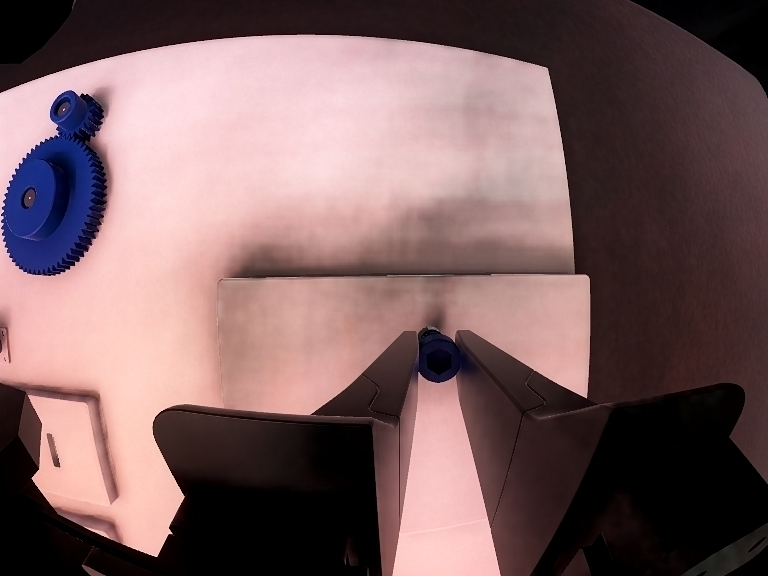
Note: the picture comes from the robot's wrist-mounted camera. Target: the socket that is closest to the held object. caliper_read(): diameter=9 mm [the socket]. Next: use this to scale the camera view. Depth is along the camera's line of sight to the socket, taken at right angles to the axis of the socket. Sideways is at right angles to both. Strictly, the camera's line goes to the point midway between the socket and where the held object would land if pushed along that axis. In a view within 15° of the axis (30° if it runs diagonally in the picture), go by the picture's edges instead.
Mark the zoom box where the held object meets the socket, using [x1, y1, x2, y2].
[400, 310, 500, 410]
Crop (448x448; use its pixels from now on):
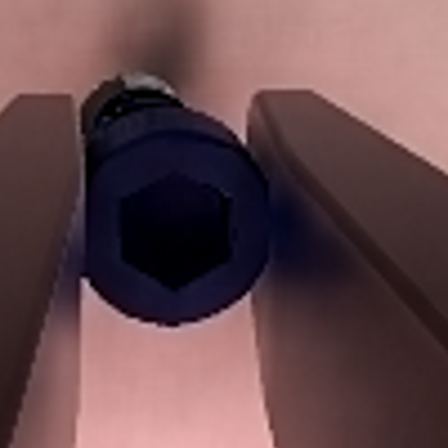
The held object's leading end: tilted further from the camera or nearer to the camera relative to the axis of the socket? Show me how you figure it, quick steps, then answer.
Leading end at [142, 136]
20 mm back along its center line: [163, 197]
If it were straight, that would be at [231, 171]
The difference has a component of 49.9 px nearer to the camera
At about 14.0 px/mm, that's 49.9 / 14.0 = 3.6 mm
Its rear end leans asin(3.6 / 20) = 10° that way, so its leading end points further from the camera
So: further
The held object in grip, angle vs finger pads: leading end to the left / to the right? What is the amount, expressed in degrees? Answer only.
0 deg
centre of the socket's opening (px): [131, 130]
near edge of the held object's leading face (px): [94, 115]
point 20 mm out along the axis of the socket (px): [215, 163]
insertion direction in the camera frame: [-0.17, 0.02, 0.99]
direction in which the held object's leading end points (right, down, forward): [0.06, -0.06, 1.00]
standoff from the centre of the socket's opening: 3.4 mm
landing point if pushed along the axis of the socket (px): [129, 131]
